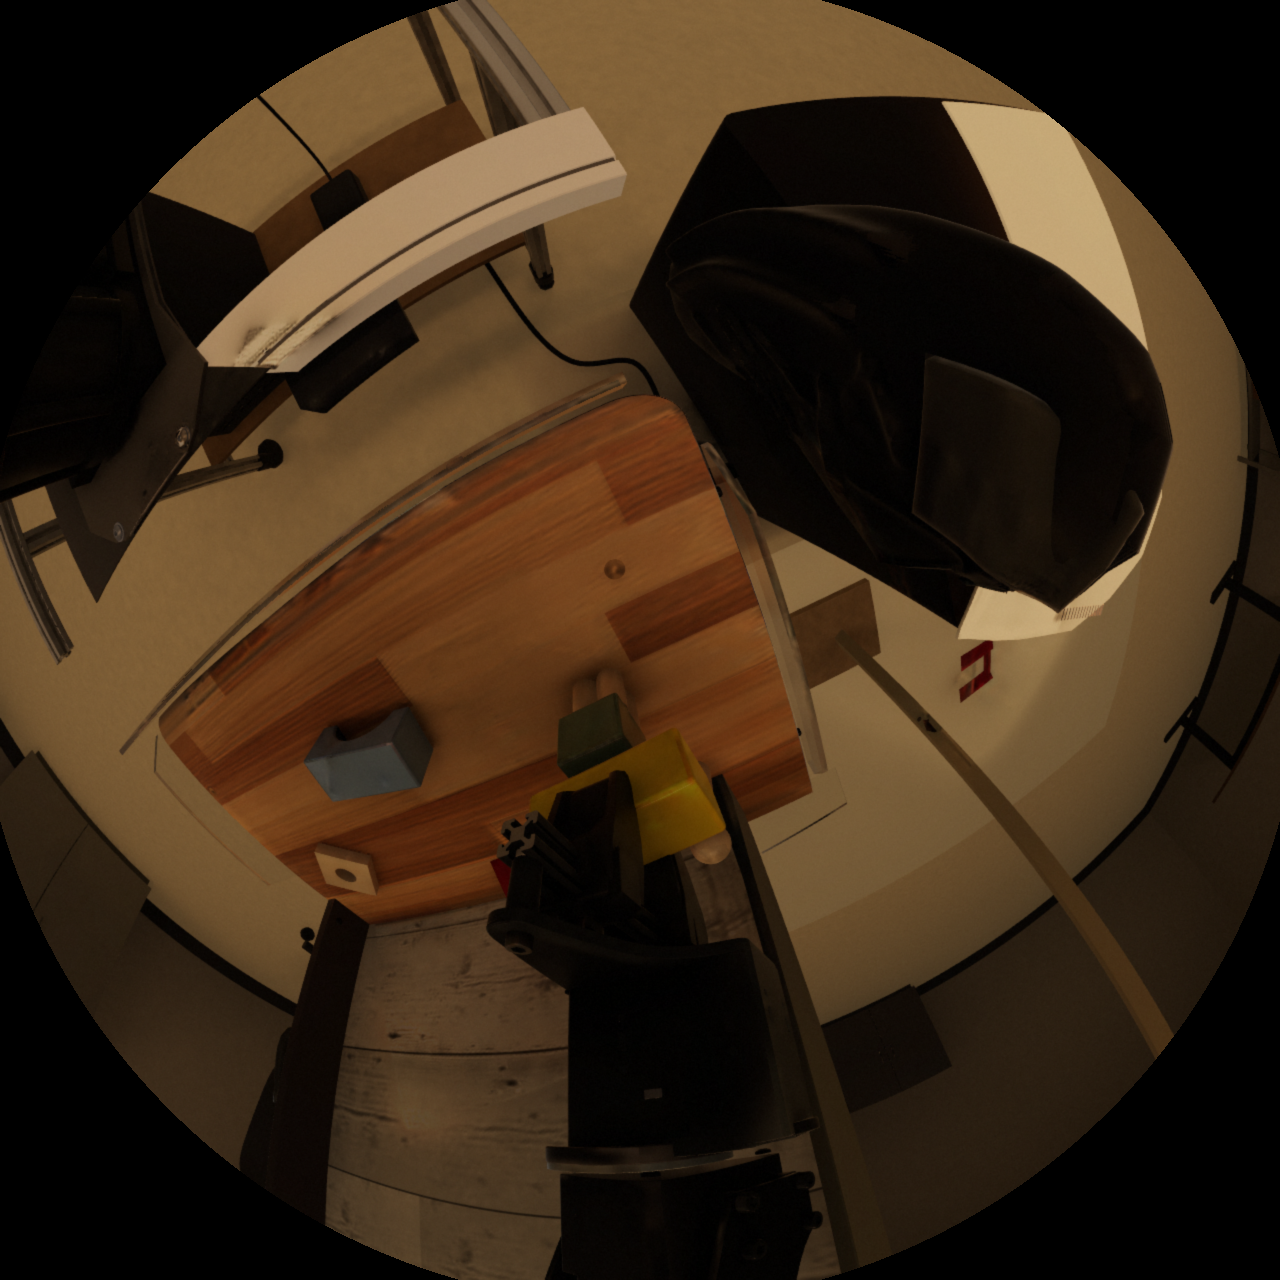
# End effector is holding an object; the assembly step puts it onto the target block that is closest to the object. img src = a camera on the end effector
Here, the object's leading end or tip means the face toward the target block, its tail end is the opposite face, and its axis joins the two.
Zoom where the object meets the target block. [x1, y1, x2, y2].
[510, 620, 770, 880]
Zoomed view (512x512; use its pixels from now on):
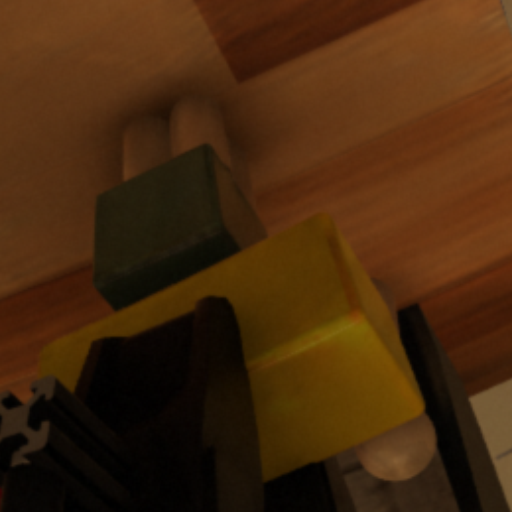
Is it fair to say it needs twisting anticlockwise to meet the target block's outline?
No
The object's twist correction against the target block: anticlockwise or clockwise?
The twist correction is clockwise.
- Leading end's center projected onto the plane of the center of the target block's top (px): [210, 301]
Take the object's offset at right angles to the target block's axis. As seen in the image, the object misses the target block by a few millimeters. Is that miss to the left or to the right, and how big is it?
To the right, 3.6 mm
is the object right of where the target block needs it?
yes
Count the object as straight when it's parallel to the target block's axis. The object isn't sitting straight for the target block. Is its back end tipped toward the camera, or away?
Toward
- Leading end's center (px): [213, 329]
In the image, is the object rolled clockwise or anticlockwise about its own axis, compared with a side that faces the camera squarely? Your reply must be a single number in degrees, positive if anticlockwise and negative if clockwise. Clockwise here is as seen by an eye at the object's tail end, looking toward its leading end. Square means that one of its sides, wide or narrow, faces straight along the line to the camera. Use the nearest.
23
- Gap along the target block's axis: 7.6 mm
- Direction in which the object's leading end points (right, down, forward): [-0.13, -0.41, 0.90]
